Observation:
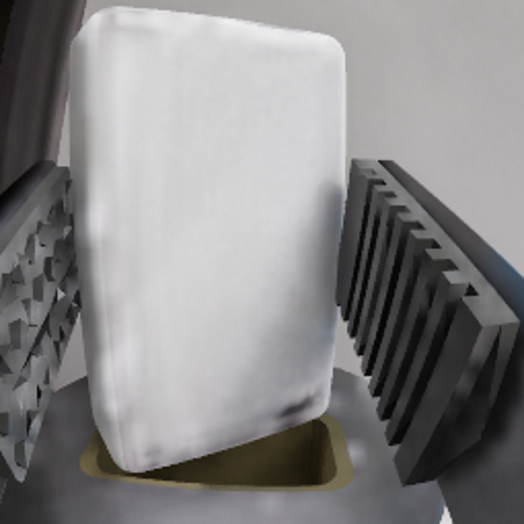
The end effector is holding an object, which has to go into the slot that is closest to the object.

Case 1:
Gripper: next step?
Roll the object 33° clockwise, as seen from its rear end. Then slide it straight in.

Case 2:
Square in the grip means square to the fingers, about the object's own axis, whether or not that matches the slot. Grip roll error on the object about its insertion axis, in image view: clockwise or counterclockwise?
counterclockwise

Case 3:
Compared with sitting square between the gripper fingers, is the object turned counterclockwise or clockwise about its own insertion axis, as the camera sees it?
Counterclockwise

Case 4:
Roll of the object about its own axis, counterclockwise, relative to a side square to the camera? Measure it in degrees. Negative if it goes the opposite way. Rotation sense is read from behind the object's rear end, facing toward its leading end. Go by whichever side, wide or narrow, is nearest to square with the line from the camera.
26
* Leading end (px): (215, 427)
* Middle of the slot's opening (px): (216, 447)
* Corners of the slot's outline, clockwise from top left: (121, 409), (326, 416), (339, 484), (88, 471)
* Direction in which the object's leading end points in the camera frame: [0.00, 0.99, 0.15]
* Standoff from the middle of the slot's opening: 5 mm
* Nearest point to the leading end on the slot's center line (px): (216, 426)
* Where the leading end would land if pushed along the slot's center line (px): (216, 449)
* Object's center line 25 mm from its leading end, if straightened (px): (212, 305)
